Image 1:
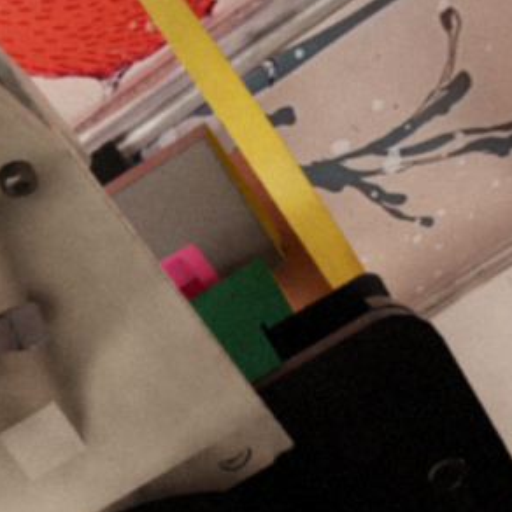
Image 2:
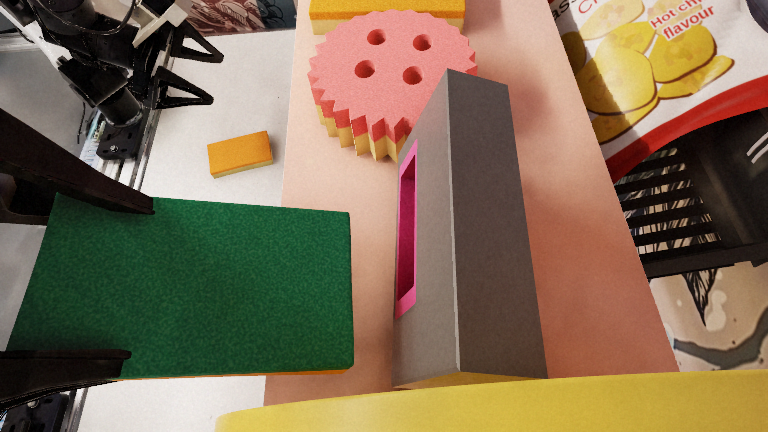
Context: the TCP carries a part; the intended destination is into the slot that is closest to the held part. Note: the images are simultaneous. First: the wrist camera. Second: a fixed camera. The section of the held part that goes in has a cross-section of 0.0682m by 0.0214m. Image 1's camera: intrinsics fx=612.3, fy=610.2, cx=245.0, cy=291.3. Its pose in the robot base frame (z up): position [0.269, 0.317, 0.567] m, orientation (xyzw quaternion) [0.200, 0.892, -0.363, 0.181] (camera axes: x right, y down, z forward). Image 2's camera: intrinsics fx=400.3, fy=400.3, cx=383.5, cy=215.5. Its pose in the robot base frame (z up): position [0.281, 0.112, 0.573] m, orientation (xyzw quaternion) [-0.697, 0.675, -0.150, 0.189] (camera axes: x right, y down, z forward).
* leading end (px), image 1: (204,317)
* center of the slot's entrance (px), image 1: (132,311)
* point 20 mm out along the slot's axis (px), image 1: (126,333)
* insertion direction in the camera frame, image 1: [-0.06, -0.43, 0.90]
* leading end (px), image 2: (347,290)
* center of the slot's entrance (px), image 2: (406,225)
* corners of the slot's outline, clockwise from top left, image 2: (415,153), (414,288), (397,301), (400,176)
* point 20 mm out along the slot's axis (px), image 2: (366,218)
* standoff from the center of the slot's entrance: 24 mm
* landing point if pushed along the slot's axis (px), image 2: (398,297)
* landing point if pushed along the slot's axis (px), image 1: (204,292)
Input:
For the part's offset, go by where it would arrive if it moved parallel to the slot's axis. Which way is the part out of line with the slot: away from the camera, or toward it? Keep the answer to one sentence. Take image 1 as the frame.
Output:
It is out of line toward the camera.
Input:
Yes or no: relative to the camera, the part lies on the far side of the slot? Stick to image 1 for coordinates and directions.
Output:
No
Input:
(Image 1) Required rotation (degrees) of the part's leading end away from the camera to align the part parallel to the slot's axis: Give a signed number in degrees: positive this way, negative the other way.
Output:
-5
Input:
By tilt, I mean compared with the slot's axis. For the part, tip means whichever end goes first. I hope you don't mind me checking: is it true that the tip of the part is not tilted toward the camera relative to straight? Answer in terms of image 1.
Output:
Yes
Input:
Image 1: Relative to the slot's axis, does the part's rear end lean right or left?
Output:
right
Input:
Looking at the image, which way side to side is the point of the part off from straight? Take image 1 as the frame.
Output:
Left
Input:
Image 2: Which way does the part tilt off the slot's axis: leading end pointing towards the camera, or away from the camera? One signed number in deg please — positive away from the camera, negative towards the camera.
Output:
4
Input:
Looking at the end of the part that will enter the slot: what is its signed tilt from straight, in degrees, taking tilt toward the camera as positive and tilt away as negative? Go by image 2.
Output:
-4°
